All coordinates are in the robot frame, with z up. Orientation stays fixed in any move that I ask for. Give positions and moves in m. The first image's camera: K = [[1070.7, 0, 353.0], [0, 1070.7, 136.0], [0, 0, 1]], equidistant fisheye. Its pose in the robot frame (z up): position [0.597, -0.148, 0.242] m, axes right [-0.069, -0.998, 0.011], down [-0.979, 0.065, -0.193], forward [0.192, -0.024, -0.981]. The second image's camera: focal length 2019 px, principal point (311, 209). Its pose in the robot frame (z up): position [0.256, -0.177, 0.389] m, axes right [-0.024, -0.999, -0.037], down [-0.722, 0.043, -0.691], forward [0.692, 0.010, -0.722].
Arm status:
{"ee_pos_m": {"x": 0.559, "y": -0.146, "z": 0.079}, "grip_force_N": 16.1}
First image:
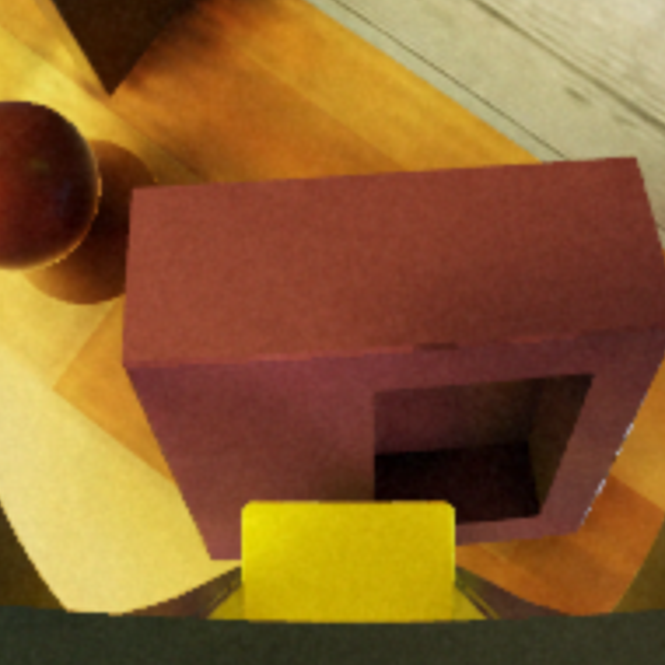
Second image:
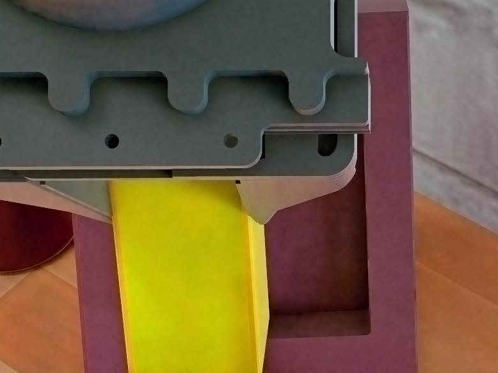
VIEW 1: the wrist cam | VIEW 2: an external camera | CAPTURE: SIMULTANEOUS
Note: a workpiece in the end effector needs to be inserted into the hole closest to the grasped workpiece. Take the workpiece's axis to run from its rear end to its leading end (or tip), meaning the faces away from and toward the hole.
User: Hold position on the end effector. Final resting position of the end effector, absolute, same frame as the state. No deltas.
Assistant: {"x": 0.559, "y": -0.146, "z": 0.079}
